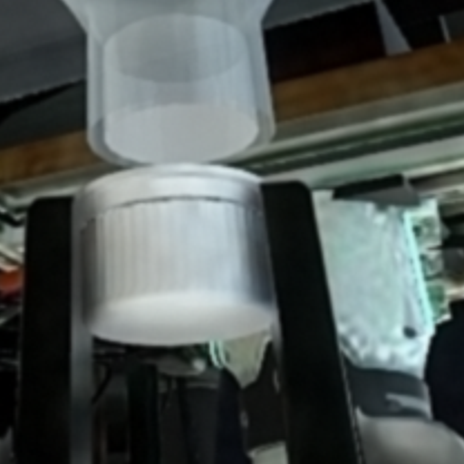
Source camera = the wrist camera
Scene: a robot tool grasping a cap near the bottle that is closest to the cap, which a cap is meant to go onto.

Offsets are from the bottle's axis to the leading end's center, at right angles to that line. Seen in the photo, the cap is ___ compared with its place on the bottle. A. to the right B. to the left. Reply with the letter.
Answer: B
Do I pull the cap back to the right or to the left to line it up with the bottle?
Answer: right
